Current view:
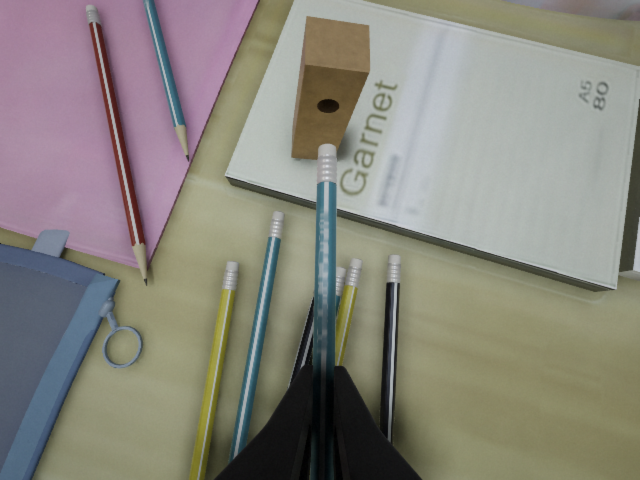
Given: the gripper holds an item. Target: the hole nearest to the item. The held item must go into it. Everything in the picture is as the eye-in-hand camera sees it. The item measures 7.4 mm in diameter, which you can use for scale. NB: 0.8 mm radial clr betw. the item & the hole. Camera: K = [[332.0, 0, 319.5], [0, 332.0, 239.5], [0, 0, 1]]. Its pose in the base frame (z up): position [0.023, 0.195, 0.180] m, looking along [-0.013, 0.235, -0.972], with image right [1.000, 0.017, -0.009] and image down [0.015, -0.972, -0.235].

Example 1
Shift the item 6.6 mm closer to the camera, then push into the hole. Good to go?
No. That move goes the wrong way. Move the item 6.6 mm farther from the camera. Then guide it straight in.
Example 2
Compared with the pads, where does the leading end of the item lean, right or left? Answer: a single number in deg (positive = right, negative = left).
0
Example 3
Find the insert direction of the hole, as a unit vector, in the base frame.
[0.00, 1.00, 0.00]
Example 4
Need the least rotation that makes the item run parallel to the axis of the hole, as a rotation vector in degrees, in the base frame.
[0, 0, 0]
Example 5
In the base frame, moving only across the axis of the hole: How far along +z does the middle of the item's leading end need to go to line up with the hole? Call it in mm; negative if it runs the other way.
-6.6
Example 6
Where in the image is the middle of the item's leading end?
[327, 146]
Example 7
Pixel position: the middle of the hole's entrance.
[328, 106]
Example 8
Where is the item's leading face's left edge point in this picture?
[318, 146]
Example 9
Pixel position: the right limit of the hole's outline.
[339, 106]
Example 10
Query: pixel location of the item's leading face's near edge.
[327, 142]
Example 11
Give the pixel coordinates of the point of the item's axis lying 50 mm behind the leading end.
[325, 282]
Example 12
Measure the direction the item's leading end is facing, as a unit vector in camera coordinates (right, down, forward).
[0.02, -0.97, 0.24]
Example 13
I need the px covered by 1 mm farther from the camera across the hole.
1.6
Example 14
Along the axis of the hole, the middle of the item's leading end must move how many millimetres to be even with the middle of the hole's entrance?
21.8 mm
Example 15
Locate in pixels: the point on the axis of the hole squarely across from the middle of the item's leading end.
[327, 155]
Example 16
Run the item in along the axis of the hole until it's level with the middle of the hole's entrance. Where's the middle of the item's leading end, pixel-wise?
[328, 95]
